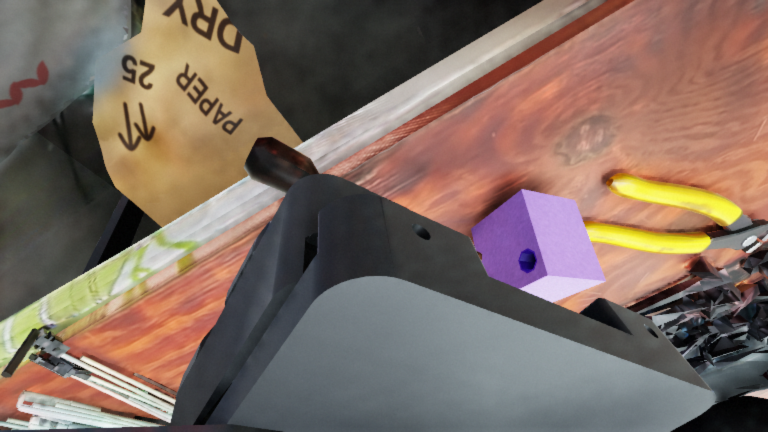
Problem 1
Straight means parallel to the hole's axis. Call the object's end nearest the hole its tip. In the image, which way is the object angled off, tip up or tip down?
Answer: Tip down
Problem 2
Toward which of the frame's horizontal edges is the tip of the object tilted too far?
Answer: Toward the bottom edge
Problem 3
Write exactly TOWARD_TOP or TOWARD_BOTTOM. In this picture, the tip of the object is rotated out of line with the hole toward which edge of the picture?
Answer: TOWARD_BOTTOM
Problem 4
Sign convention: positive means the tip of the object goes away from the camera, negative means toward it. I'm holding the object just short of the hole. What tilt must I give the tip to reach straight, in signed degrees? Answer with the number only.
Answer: 3
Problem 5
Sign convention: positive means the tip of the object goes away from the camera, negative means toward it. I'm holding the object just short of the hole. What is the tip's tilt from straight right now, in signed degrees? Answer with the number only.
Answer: -3
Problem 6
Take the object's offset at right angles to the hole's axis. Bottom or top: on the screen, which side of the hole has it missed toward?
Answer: bottom
